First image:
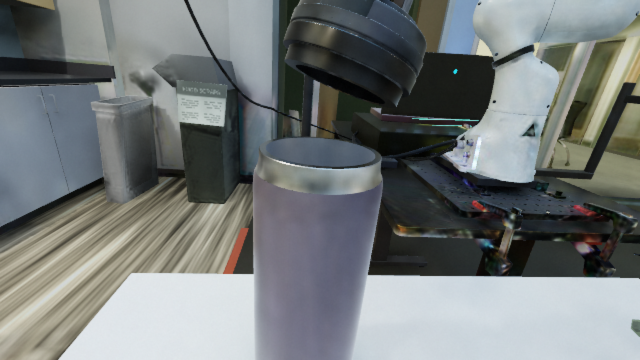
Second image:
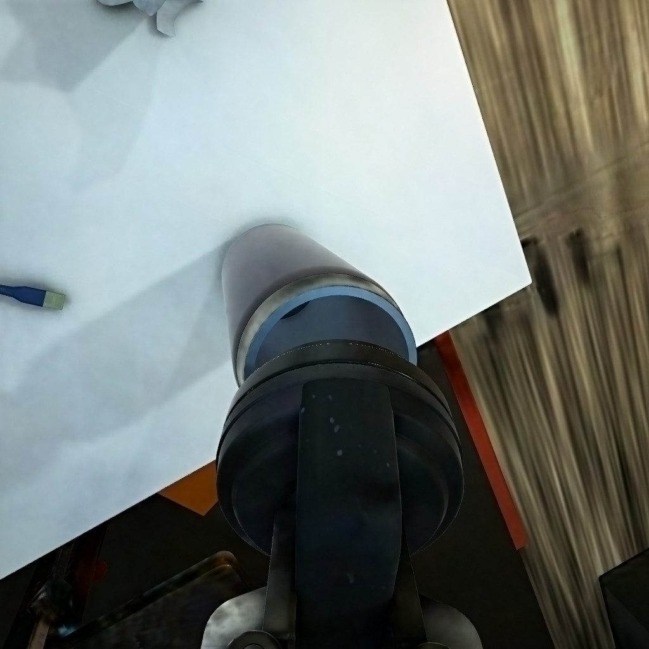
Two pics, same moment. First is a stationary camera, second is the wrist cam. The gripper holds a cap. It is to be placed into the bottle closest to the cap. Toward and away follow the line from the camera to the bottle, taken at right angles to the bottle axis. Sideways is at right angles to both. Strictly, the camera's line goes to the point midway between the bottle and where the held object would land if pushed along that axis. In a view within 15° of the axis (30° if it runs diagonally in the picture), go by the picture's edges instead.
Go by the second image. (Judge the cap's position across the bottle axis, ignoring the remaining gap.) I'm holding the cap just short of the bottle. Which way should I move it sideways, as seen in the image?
Right.
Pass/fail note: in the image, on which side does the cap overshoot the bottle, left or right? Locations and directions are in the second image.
Left
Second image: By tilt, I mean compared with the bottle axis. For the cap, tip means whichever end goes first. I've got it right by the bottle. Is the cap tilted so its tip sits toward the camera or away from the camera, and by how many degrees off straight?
Tip toward the camera, 5°
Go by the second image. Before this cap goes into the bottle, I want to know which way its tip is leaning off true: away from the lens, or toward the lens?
Toward the lens
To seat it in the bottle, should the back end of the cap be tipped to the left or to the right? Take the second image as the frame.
right
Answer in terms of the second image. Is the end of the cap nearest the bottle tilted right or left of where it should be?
right
